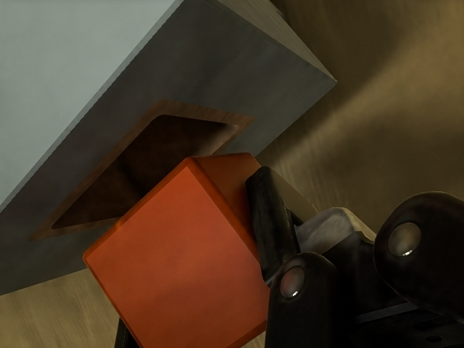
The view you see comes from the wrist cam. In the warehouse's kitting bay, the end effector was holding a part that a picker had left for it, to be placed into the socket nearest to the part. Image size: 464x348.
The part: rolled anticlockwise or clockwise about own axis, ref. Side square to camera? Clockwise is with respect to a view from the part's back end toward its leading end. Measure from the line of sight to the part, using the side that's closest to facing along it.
Anticlockwise
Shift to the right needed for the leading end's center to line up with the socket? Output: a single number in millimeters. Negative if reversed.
-0.2
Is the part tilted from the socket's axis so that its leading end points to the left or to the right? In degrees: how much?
Left, 1°
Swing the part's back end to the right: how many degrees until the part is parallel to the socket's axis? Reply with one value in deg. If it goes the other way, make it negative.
-1
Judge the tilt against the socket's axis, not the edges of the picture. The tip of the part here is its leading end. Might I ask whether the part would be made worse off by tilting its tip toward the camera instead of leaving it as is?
Yes
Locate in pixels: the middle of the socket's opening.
(154, 173)
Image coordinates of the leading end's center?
(171, 196)
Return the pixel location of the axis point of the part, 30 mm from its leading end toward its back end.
(238, 290)
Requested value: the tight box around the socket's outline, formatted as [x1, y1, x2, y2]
[47, 113, 242, 230]
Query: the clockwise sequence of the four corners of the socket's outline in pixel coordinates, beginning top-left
(158, 113), (242, 125), (151, 210), (47, 230)
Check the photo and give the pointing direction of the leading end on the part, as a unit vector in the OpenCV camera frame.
[-0.59, -0.78, 0.18]
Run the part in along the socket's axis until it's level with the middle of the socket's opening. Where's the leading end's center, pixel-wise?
(154, 172)
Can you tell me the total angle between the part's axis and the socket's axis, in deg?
4°
